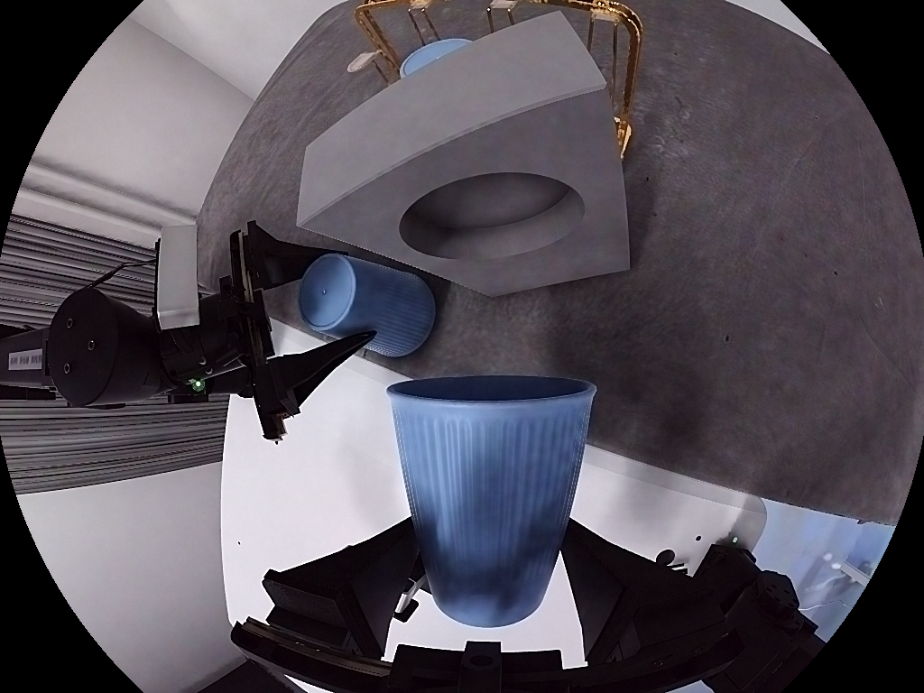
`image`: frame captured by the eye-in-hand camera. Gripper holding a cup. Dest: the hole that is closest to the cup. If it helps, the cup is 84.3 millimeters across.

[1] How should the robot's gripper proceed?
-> Tilt the cup's back end 6 deg right and 5 deg toward the camera, pivoting on its leading end. Move the cup 9.3 mm right and 6.4 mm away from the camera. Then slide it straight in.

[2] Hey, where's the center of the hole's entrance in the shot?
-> (493, 226)

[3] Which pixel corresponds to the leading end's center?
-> (491, 384)

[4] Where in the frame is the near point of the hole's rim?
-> (488, 173)

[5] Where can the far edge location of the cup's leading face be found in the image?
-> (493, 374)

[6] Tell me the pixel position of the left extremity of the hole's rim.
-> (403, 240)

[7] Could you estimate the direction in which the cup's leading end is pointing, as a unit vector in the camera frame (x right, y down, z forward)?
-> [-0.02, -1.00, 0.00]

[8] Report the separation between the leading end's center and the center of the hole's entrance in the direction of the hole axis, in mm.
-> 71.1

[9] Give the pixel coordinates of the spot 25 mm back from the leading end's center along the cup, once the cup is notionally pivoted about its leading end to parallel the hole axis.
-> (497, 444)

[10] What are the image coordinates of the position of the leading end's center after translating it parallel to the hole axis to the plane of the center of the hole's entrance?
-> (472, 222)
